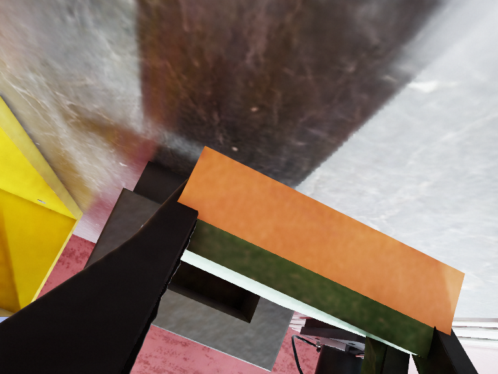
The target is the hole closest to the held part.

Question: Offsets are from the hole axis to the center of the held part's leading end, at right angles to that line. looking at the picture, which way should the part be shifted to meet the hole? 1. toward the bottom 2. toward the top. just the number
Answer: 1

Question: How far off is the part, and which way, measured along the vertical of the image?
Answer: 8.9 mm toward the top

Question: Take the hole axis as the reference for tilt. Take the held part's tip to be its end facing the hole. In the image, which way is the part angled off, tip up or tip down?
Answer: Tip down

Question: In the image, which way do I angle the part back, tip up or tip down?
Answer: Tip up

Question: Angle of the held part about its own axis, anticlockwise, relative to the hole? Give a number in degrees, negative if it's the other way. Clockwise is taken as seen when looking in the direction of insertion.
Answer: -1

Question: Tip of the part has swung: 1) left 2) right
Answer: 1

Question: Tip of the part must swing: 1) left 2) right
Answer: 2

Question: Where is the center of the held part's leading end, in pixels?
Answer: (229, 257)

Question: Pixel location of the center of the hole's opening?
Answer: (196, 274)

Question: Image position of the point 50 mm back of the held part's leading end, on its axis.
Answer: (253, 257)

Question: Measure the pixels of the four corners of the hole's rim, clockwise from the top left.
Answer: (141, 224), (268, 278), (249, 323), (119, 270)

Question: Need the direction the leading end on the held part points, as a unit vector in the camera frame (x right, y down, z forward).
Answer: [-0.23, 0.17, 0.96]

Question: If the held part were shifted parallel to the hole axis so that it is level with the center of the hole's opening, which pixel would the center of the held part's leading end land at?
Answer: (227, 256)

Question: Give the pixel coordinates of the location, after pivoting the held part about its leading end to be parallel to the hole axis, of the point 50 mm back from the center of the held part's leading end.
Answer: (247, 267)
